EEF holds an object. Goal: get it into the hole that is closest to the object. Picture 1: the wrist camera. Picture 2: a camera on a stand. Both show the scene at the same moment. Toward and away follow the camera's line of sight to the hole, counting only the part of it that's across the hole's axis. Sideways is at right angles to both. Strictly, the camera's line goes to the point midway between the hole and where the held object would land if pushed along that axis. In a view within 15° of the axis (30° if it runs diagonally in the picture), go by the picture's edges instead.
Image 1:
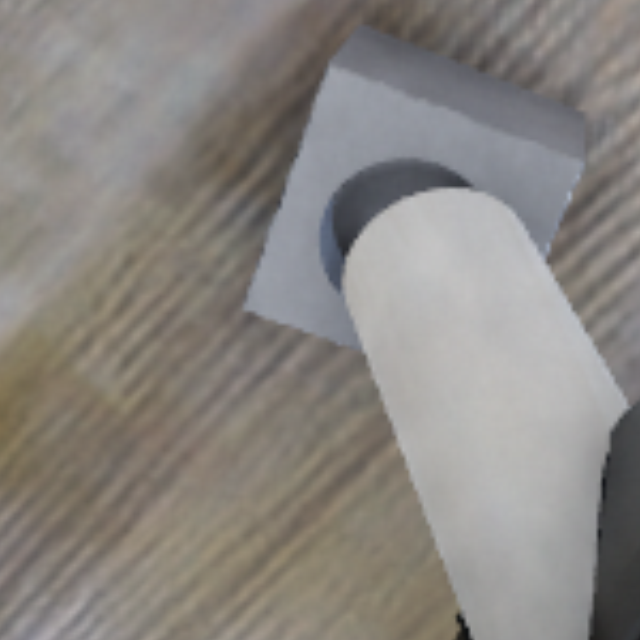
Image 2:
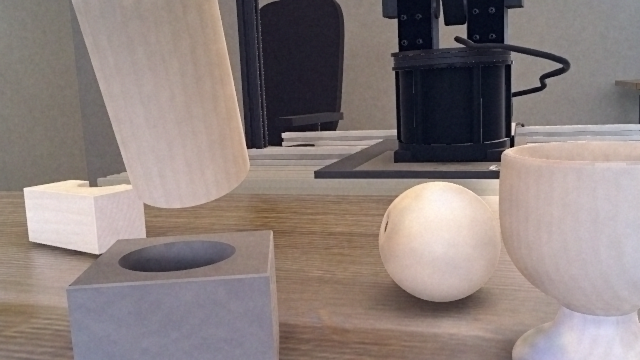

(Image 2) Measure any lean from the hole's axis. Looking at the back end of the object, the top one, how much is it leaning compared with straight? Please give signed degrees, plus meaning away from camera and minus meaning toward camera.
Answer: -23°
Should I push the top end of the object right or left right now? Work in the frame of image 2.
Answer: Right
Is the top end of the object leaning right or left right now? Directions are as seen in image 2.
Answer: Left
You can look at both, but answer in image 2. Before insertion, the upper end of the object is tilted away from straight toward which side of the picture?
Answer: Left
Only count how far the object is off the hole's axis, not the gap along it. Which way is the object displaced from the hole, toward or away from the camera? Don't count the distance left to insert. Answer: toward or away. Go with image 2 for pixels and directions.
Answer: toward
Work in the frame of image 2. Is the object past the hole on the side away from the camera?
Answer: No
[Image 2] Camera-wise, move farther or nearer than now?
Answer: Farther
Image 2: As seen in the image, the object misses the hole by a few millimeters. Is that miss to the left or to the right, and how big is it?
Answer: To the right, 5.3 mm
